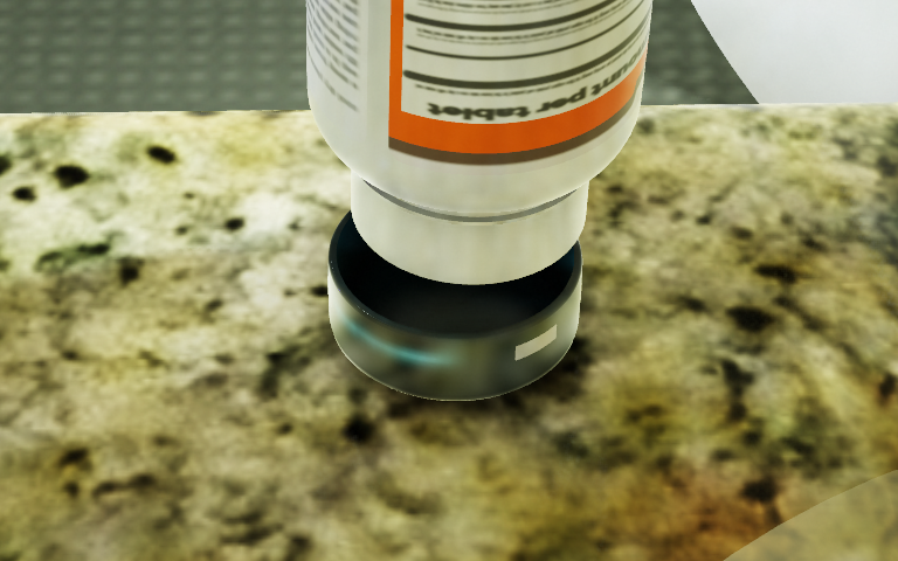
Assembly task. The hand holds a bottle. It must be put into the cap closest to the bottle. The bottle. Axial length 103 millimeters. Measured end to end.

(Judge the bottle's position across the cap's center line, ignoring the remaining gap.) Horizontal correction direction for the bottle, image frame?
left

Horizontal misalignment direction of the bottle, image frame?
right

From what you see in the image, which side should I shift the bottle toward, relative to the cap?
The left

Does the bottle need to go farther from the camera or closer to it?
Closer to the camera, by 5.4 mm.

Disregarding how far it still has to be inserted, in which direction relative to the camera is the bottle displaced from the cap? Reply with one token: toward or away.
away

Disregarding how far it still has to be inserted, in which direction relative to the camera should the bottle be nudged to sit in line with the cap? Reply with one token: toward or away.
toward
